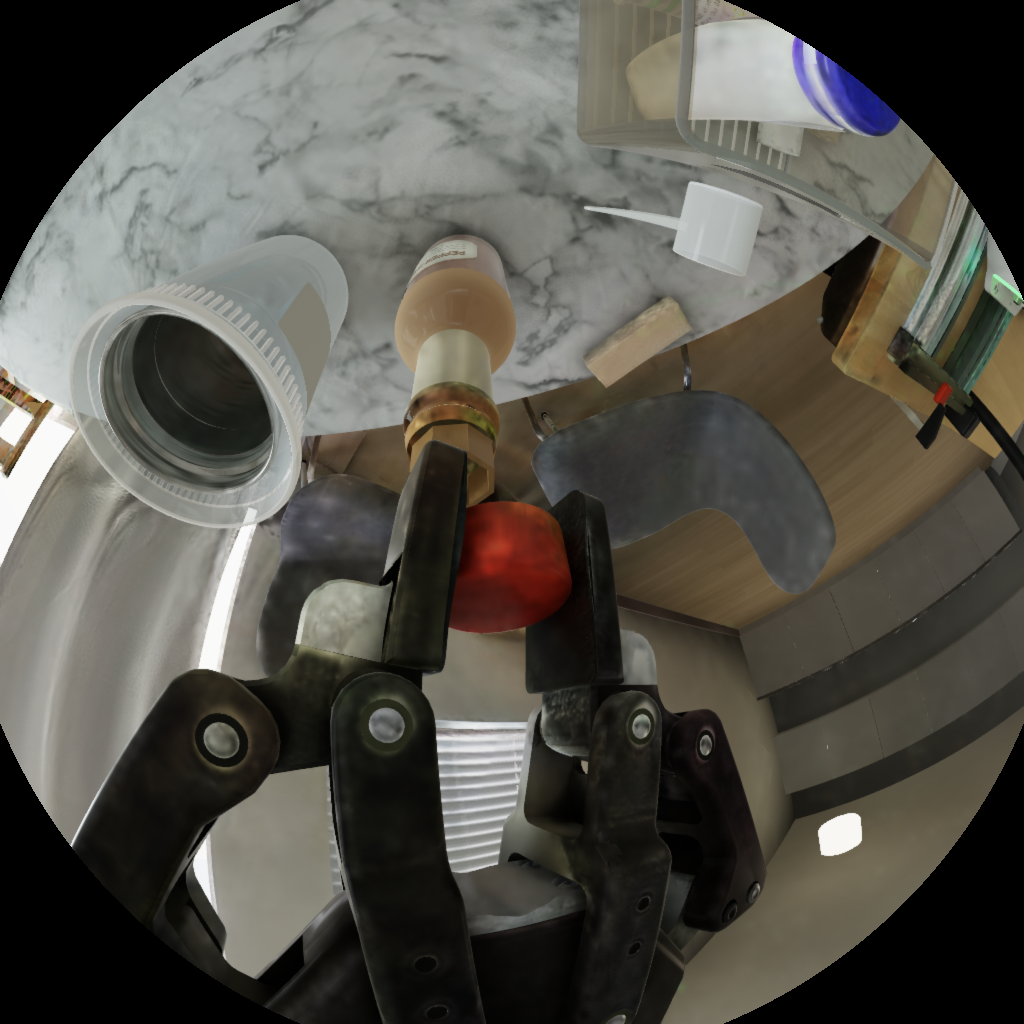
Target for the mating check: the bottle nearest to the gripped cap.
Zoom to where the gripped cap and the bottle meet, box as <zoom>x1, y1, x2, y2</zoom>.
<zoom>300, 340, 620, 660</zoom>
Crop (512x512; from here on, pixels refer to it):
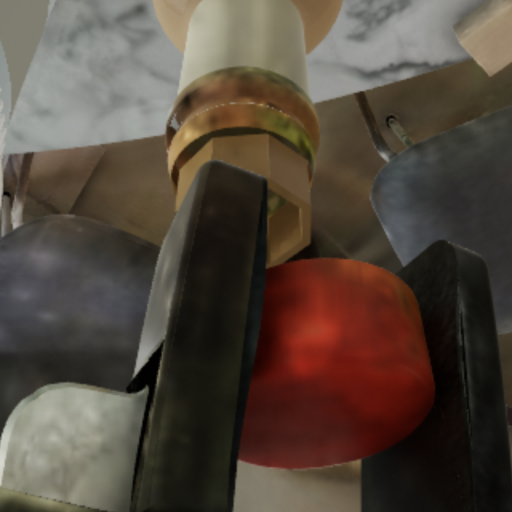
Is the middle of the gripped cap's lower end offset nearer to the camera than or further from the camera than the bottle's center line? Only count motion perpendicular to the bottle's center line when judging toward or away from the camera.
Nearer
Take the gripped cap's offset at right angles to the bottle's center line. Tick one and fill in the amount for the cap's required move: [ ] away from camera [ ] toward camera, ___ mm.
Away from camera, 5 mm
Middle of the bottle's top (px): [245, 228]
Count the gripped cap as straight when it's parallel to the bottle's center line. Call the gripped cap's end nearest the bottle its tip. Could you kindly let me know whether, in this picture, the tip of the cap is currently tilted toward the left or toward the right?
The tip is tilted toward the left.
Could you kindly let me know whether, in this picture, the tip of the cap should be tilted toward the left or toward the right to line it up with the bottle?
The tip should be tilted toward the right.
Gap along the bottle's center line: 21 mm
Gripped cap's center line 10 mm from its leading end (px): [322, 398]
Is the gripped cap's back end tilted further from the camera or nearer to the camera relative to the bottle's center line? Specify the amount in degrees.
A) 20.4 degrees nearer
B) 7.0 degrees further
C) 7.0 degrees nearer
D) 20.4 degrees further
C
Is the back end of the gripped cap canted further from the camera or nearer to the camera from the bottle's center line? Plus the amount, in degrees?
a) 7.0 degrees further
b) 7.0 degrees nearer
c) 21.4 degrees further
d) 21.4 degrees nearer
b
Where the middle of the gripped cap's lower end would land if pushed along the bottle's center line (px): [301, 202]
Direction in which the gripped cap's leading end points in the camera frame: [-0.14, -0.70, 0.70]
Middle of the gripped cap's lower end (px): [312, 329]
